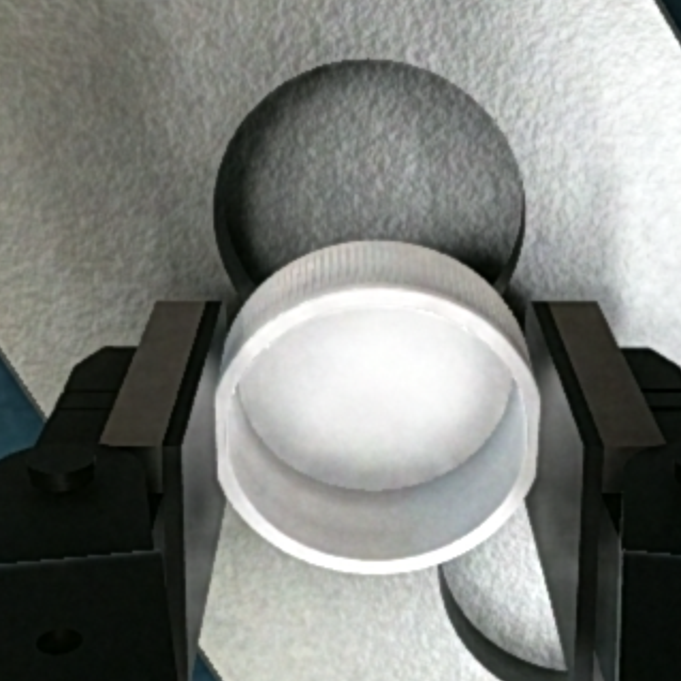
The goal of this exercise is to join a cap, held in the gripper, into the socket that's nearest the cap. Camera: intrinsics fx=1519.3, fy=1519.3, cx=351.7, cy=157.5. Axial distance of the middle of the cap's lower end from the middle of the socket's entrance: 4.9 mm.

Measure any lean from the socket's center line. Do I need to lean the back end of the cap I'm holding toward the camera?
Yes.
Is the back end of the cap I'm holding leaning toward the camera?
No.
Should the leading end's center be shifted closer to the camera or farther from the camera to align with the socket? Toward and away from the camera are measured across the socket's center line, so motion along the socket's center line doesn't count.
closer
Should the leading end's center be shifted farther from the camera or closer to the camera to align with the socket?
closer
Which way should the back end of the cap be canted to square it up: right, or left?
It should be canted left.
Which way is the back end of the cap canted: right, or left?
It's canted right.
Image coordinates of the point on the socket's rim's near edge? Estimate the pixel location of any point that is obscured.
(396, 61)
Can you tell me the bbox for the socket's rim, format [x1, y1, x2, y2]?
[212, 58, 525, 365]
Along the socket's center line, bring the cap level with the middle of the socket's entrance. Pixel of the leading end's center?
(376, 353)
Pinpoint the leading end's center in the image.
(374, 367)
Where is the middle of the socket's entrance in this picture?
(368, 214)
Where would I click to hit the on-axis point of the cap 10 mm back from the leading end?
(376, 420)
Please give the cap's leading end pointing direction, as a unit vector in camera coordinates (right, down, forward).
[0.00, -0.39, 0.92]
